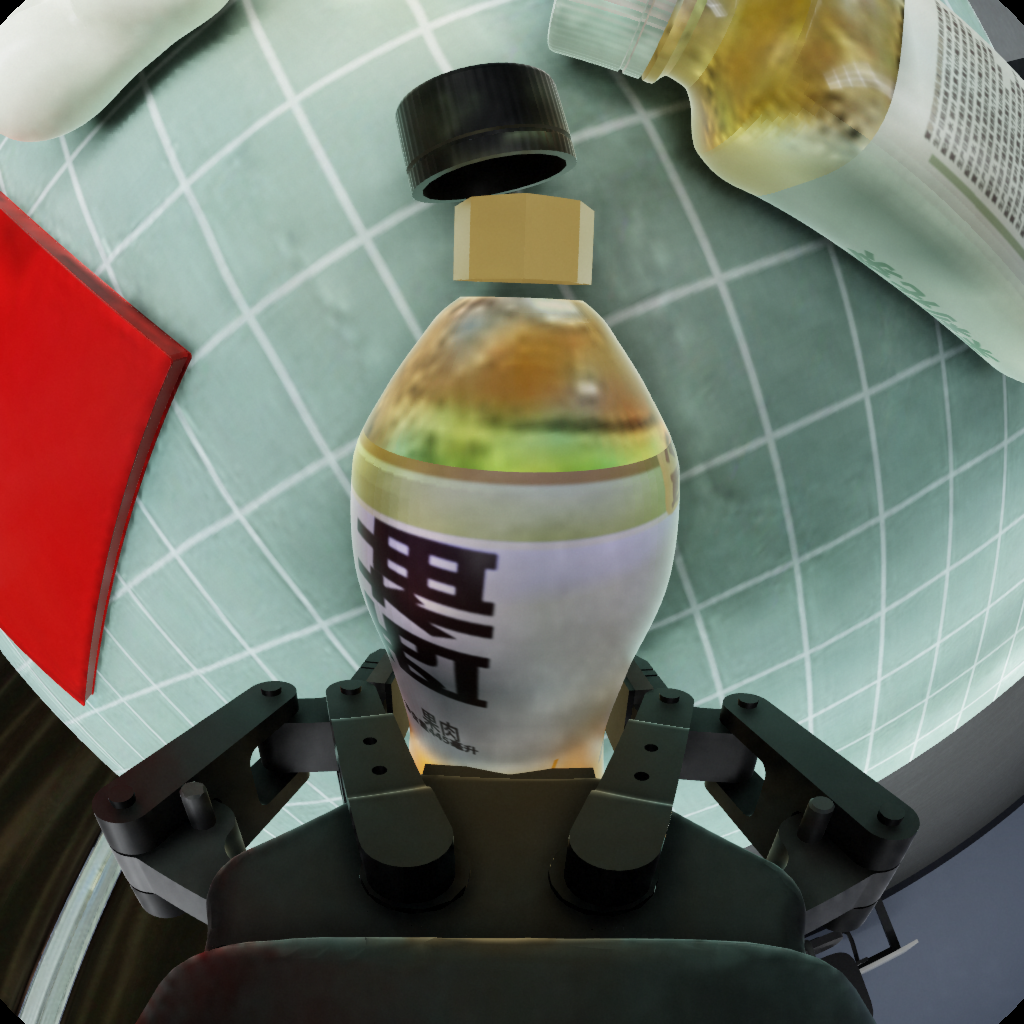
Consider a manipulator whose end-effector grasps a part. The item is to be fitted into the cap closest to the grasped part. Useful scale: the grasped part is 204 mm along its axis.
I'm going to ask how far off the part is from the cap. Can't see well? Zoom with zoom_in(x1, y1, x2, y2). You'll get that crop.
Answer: zoom_in(260, 80, 850, 670)
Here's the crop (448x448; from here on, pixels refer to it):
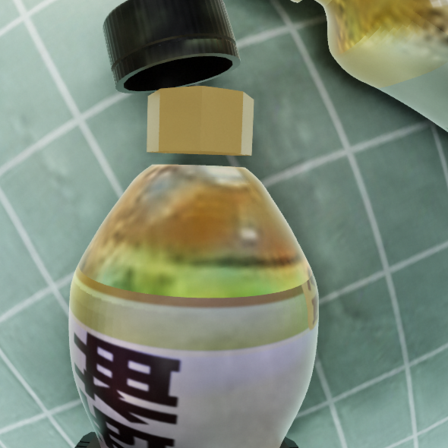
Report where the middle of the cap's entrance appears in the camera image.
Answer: (178, 74)
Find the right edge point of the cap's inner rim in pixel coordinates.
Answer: (232, 64)
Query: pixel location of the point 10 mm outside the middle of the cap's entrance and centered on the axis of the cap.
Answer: (187, 111)
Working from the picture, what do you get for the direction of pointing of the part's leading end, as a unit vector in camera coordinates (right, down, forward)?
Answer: [0.03, -0.90, -0.43]
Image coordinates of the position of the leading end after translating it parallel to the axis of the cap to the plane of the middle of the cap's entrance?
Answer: (194, 71)
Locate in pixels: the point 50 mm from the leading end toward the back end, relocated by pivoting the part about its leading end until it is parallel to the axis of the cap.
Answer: (240, 285)
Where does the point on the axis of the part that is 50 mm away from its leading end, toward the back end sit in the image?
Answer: (194, 289)
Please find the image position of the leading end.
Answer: (201, 96)
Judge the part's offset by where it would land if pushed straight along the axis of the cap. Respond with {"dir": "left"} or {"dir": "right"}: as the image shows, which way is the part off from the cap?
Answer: {"dir": "right"}
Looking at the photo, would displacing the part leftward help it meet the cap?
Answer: Yes
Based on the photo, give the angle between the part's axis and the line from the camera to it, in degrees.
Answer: 79 degrees
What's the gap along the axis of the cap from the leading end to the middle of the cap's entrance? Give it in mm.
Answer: 6.9 mm
